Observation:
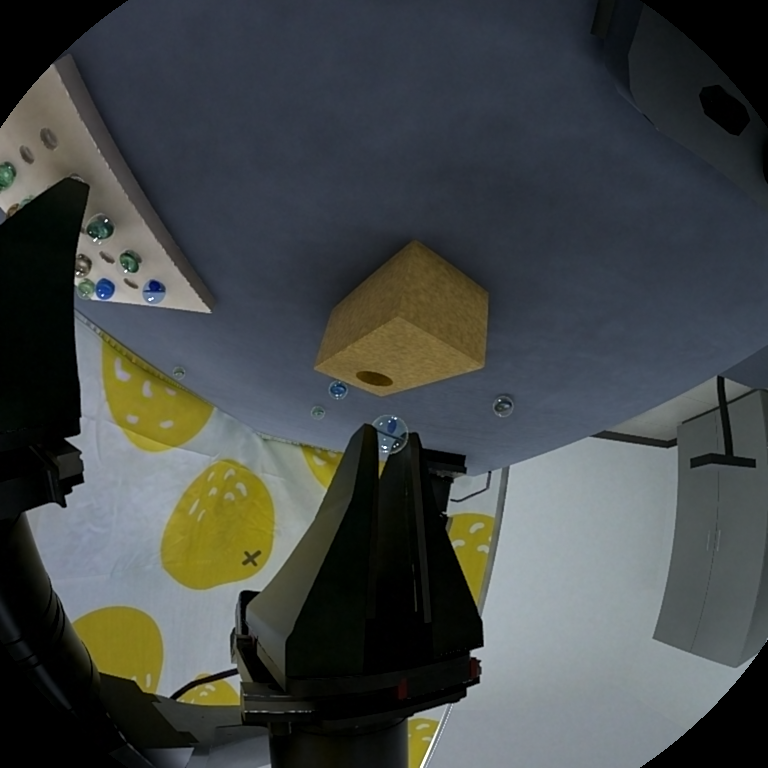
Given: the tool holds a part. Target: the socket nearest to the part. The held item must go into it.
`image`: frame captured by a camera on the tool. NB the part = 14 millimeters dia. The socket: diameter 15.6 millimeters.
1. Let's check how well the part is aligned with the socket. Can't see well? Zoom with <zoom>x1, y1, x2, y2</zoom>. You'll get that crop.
<zoom>300, 340, 490, 530</zoom>
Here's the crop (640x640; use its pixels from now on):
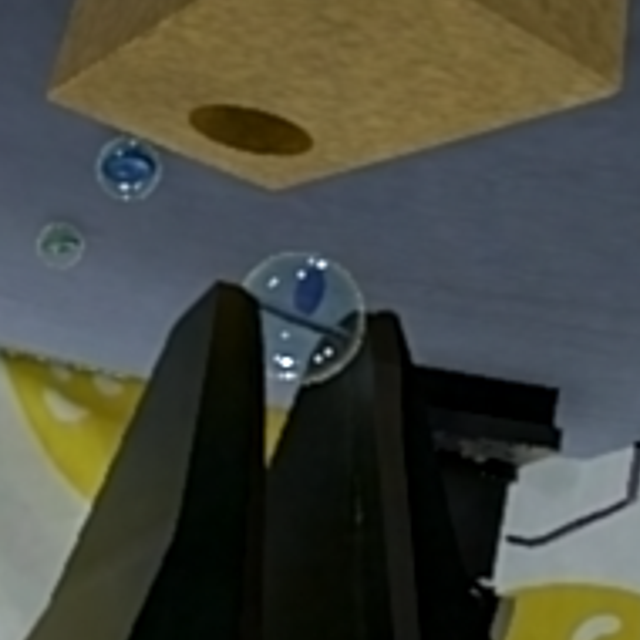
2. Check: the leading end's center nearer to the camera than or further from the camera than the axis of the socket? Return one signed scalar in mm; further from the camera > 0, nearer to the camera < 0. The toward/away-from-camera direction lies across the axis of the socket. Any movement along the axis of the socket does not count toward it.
-9.6
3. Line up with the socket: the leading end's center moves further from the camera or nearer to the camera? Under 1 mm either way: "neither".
further
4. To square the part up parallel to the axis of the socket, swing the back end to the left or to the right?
right
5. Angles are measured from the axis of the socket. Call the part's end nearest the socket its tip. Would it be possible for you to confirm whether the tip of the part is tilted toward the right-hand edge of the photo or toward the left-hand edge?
It is tilted toward the right-hand edge.
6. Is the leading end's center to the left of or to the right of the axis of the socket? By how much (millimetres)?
right, 10.9 mm
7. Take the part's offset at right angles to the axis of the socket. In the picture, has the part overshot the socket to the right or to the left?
It has overshot to the right.
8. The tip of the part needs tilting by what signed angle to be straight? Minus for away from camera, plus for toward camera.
-16°
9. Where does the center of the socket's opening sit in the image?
(250, 131)
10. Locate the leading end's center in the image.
(322, 256)
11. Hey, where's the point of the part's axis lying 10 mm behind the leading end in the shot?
(288, 343)
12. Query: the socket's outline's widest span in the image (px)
129 px
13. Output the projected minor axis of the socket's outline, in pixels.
44 px
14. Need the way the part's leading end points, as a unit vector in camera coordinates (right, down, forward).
[0.36, -0.93, 0.07]
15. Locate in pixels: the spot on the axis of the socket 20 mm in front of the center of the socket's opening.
(214, 291)
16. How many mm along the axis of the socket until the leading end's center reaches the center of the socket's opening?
15.8 mm
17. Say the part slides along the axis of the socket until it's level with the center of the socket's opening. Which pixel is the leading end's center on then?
(348, 122)
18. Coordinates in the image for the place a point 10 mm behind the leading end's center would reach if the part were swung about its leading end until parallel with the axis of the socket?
(304, 346)
